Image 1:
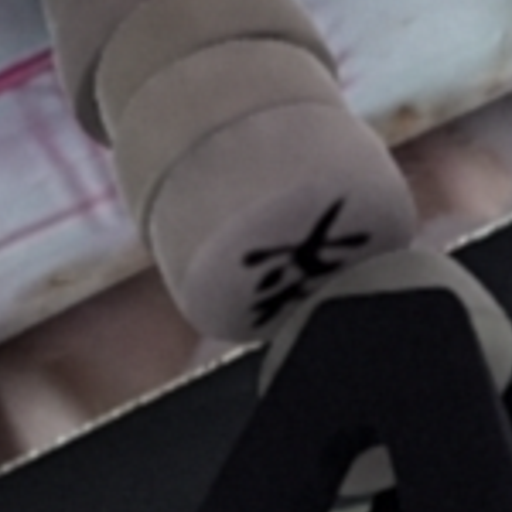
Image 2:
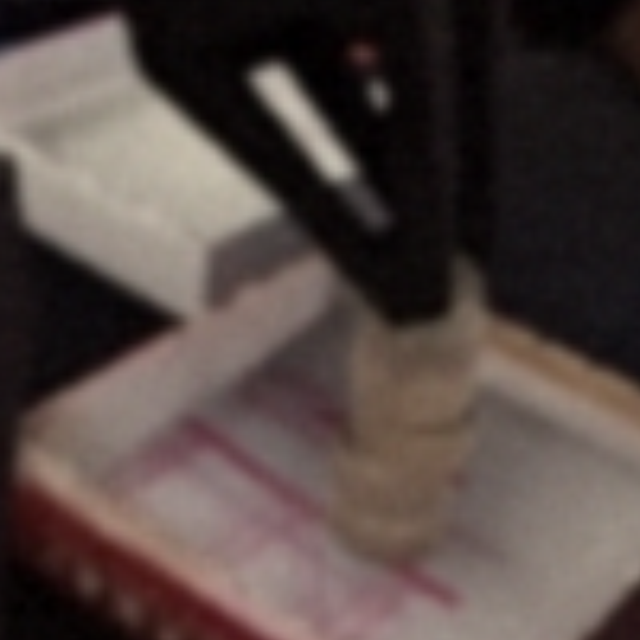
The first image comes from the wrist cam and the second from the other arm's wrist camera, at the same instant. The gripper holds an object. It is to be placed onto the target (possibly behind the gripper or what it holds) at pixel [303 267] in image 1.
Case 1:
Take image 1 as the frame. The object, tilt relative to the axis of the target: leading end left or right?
left
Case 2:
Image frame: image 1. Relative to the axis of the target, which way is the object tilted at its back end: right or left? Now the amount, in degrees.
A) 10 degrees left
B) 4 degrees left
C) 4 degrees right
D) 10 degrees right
D
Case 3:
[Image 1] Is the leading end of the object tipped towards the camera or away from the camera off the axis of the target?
away
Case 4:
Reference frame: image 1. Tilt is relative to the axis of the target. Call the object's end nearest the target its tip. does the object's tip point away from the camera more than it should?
yes
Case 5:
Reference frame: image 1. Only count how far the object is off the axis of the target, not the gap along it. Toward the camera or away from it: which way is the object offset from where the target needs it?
Away
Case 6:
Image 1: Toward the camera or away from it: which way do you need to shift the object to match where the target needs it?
Toward
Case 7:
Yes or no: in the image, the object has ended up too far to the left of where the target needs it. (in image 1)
No
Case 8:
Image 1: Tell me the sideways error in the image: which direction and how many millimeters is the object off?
Right, 2 mm
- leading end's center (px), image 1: (363, 342)
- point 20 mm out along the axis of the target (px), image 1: (385, 427)
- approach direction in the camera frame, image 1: [-0.41, -0.77, 0.48]
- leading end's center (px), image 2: (409, 309)
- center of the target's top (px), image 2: (425, 307)
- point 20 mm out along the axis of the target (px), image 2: (437, 221)
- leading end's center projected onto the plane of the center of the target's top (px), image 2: (407, 331)
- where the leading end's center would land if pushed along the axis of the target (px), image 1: (344, 307)
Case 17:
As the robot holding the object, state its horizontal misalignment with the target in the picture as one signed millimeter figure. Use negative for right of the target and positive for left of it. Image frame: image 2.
+3 mm
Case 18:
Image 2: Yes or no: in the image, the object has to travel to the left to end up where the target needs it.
No
